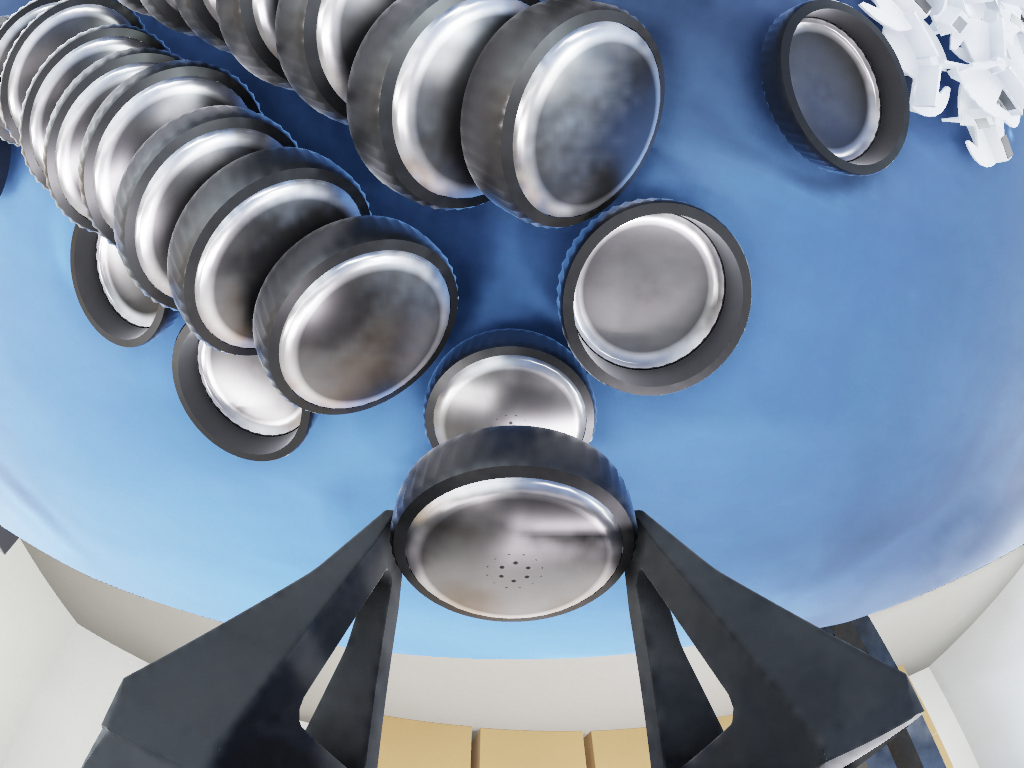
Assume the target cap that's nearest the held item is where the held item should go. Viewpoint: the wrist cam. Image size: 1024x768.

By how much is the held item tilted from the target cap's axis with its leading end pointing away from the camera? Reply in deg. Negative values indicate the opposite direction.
-1
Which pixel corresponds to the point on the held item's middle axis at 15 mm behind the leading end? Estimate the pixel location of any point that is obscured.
(514, 567)
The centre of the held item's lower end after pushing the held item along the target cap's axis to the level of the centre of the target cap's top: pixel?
(511, 436)
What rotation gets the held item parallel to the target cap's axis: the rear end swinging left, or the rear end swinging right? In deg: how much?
0°
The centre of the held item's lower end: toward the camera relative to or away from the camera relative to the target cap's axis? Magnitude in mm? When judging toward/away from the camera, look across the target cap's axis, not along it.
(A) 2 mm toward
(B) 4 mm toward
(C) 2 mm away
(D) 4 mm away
C
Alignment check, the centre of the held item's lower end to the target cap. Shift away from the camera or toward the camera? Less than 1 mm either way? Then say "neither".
toward
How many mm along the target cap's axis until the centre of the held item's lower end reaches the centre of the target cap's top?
38 mm
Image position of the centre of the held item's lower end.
(513, 520)
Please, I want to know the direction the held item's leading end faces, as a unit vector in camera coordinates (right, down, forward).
[-0.01, -0.46, 0.89]
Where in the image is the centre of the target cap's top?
(510, 431)
